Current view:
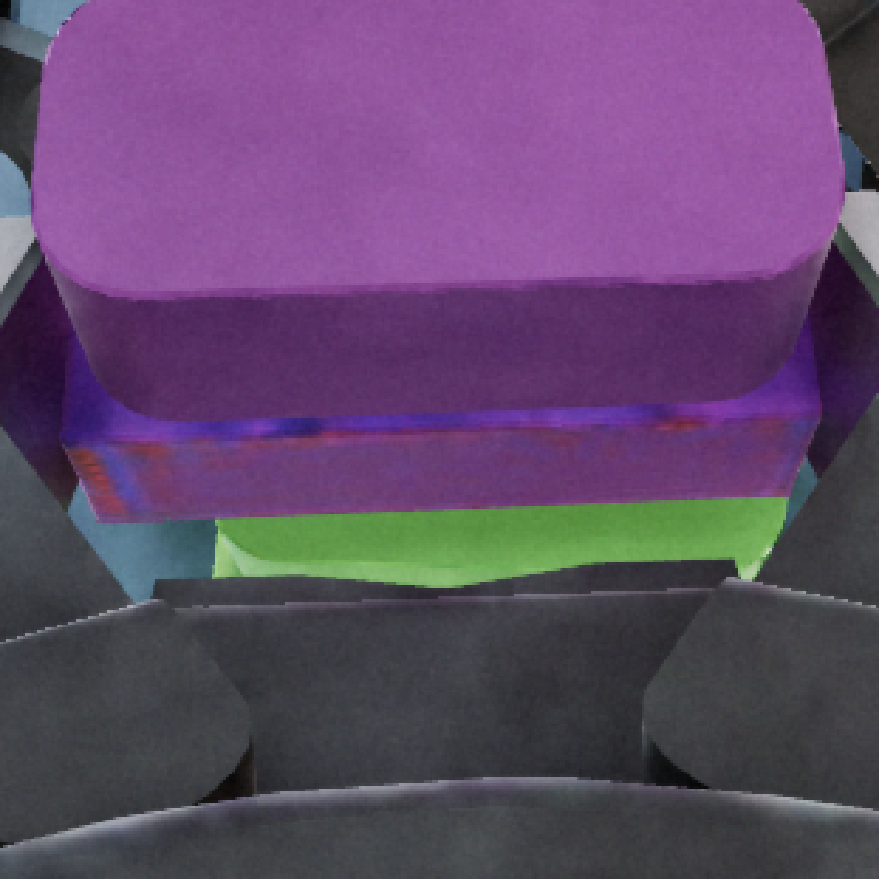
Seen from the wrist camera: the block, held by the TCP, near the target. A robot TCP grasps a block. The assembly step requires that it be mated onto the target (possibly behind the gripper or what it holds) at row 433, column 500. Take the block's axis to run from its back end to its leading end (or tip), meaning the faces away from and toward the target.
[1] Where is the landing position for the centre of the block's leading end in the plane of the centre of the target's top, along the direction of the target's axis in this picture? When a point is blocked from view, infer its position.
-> (445, 416)

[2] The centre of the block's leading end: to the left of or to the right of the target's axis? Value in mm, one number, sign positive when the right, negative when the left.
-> -6

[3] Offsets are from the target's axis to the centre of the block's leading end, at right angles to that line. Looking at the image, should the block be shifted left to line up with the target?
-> No

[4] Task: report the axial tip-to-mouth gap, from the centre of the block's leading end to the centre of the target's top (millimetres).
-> 18 mm

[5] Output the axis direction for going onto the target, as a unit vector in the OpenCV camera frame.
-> [-0.02, 0.39, 0.92]

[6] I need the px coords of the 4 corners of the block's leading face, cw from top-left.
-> (116, 224), (755, 205), (793, 501), (96, 526)

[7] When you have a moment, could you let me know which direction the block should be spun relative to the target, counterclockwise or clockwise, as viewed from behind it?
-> Clockwise

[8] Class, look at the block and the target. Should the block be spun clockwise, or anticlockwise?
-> clockwise

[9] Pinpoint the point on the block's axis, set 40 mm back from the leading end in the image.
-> (436, 131)

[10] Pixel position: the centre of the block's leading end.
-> (442, 357)

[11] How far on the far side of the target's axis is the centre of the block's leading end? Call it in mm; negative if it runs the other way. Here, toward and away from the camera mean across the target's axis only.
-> 2

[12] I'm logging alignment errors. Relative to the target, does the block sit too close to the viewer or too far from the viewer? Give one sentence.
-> It sits too far from the viewer.

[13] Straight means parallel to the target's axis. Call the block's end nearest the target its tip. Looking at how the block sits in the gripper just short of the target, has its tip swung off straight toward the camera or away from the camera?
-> Its tip has swung 6° toward the camera.

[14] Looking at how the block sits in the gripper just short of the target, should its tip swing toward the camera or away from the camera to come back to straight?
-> Its tip should swing 6° away from the camera.
